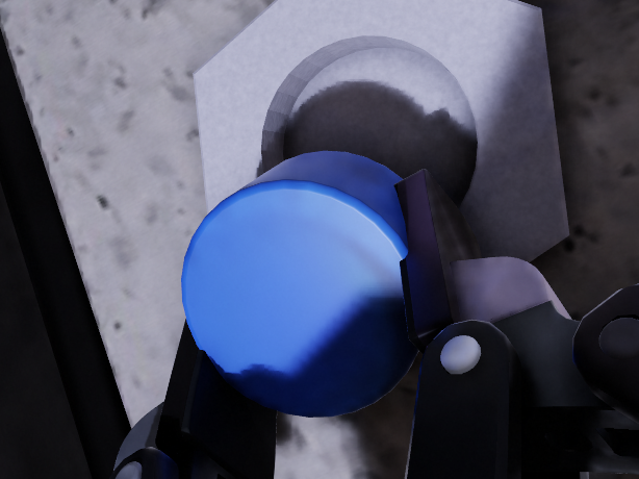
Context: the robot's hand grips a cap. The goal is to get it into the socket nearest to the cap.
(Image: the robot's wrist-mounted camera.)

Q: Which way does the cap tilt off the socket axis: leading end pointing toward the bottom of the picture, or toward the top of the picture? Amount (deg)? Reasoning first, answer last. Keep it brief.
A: Leading end at (335, 252)
20 mm back along its center line: (307, 291)
If it were straight, that would be at (300, 263)
The difference has a component of 28.2 px toward the bottom of the picture
At about 5.85 px/mm, that's 28.2 / 5.85 = 4.8 mm
Its back end leans asin(4.8 / 20) = 14° that way, so its leading end points toward the top of the picture
Answer: 14 deg up

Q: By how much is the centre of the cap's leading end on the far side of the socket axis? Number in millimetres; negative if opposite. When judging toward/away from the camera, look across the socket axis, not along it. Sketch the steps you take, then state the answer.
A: Leading end at (335, 252), socket at (363, 146)
Gap along the axis ≈ 7.5 mm
Pushed straight in, it lands at (345, 249)
Its miss has a component of 25.2 px to the far side
Scale that way ≈ 4.59 px/mm
Offset = 25.2 / 4.59 = 5.5 mm
Answer: 5.5

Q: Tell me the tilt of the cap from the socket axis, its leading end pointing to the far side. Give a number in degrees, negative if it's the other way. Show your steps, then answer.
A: Leading end at (335, 252)
20 mm back along its center line: (307, 291)
If it were straight, that would be at (300, 263)
The difference has a component of 3.9 px to the near side
At about 5.47 px/mm, that's 3.9 / 5.47 = 0.7 mm
Its back end leans asin(0.7 / 20) = 2° that way, so its leading end points to the far side
Answer: 2

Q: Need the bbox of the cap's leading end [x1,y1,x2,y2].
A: [237, 149, 441, 348]

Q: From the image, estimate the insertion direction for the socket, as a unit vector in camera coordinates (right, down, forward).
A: [0.31, 0.01, 0.95]

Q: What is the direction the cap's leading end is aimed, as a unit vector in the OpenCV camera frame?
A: [0.25, -0.23, 0.94]

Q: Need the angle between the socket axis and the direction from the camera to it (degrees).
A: 15
